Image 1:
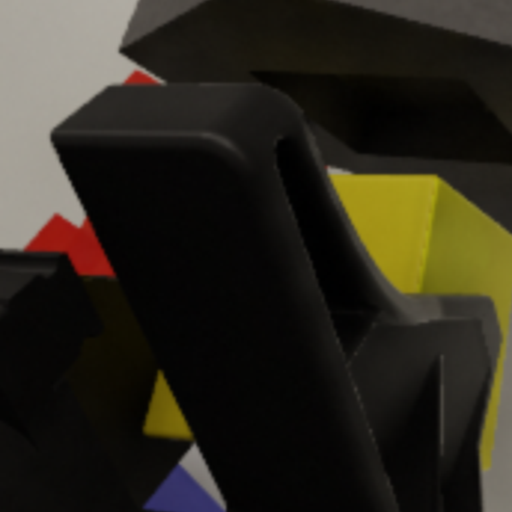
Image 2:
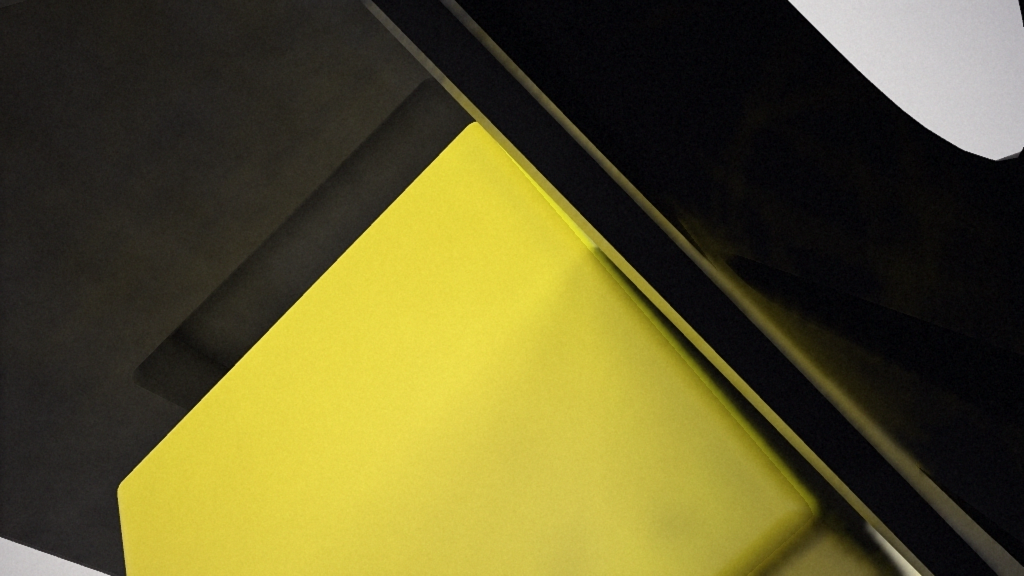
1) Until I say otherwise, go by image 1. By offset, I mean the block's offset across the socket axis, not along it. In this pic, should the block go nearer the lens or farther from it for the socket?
Farther
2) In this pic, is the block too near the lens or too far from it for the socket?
Too near
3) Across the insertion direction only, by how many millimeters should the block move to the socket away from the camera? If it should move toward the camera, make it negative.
+8 mm
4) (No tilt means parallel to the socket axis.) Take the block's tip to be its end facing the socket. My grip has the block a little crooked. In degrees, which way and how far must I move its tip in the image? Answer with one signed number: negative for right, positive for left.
-4°
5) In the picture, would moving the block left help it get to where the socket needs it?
No
